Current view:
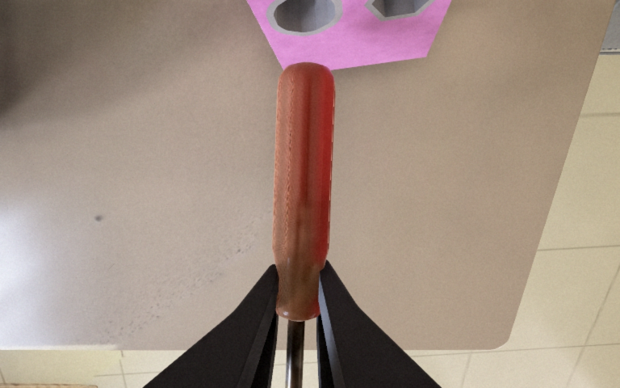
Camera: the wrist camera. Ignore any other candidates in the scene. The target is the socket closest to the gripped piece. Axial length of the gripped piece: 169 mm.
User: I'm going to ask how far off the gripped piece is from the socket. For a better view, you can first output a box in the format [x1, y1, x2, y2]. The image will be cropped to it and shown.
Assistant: [150, 0, 490, 340]
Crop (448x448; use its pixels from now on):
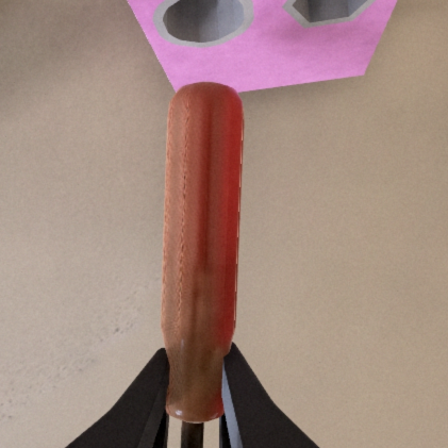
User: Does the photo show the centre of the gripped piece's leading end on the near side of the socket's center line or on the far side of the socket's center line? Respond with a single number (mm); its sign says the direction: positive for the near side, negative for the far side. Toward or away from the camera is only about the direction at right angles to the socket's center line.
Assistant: 0
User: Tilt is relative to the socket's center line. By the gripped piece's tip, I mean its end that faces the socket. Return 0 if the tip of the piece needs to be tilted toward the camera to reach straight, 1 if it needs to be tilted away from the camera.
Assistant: 1
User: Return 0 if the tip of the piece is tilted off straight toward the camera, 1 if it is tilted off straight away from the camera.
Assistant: 0
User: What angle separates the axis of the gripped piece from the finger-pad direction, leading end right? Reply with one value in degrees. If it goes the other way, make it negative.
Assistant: 0
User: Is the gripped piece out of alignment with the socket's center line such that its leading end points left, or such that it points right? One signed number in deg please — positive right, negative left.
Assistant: 7
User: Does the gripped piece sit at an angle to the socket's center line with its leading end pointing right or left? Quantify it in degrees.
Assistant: right, 7°
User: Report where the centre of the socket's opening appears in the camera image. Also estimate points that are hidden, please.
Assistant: (203, 19)
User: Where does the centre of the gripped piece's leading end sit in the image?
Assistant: (207, 85)
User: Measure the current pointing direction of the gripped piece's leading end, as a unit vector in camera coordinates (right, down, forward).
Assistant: [0.04, -1.00, -0.04]
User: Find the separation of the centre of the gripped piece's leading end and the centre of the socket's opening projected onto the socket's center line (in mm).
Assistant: 16 mm
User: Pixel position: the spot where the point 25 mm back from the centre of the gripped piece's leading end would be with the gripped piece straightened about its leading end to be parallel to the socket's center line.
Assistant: (216, 190)
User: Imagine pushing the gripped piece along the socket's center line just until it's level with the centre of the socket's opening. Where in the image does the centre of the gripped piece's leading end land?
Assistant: (202, 19)
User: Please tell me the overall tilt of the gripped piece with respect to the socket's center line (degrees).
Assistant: 9°
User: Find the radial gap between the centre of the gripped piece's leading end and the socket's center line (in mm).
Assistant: 0 mm
